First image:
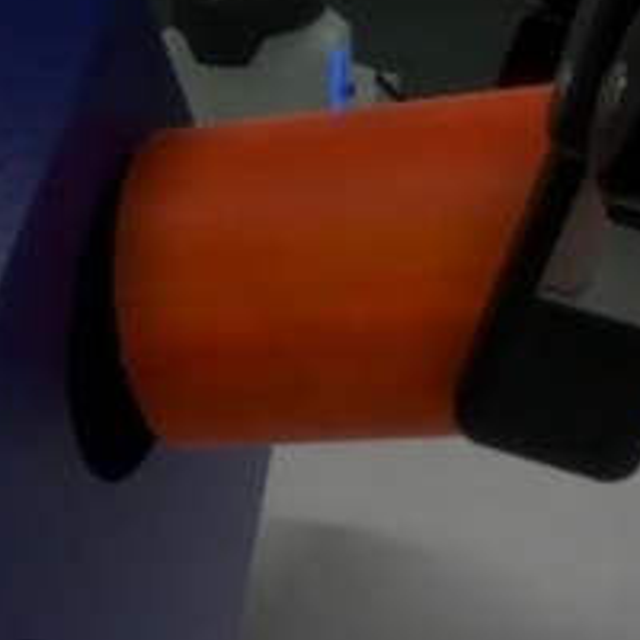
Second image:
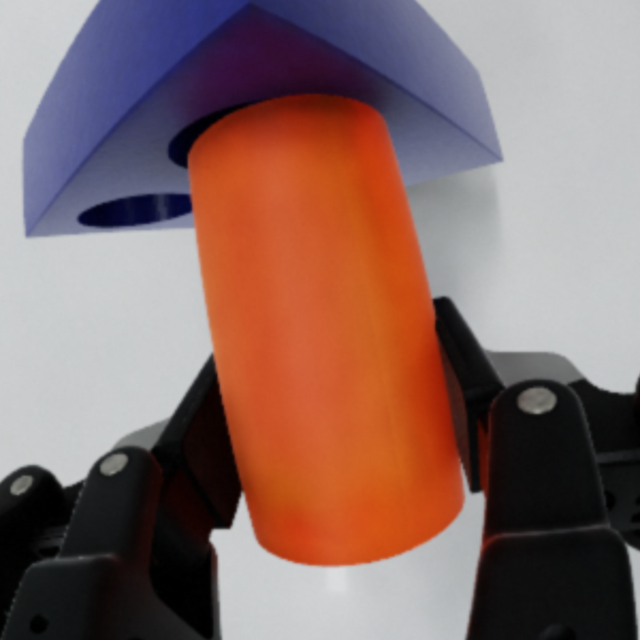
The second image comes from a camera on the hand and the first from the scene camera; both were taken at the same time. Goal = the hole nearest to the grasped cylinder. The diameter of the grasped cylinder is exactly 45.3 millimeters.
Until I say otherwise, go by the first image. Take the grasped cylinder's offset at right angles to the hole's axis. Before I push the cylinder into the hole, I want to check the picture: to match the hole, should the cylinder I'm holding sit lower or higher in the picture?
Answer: lower

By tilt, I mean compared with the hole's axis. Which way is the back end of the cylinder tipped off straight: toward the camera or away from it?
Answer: The back end is tipped toward the camera.

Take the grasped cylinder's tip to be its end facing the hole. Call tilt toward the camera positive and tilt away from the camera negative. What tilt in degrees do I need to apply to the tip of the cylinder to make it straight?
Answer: +2°

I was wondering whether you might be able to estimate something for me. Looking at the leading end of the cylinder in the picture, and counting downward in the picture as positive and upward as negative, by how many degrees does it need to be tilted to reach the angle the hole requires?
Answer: -9°

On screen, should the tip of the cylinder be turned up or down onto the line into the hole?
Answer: up

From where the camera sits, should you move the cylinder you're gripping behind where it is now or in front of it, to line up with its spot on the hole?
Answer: In front

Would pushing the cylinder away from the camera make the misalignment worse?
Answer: Yes

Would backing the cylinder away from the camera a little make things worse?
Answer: Yes
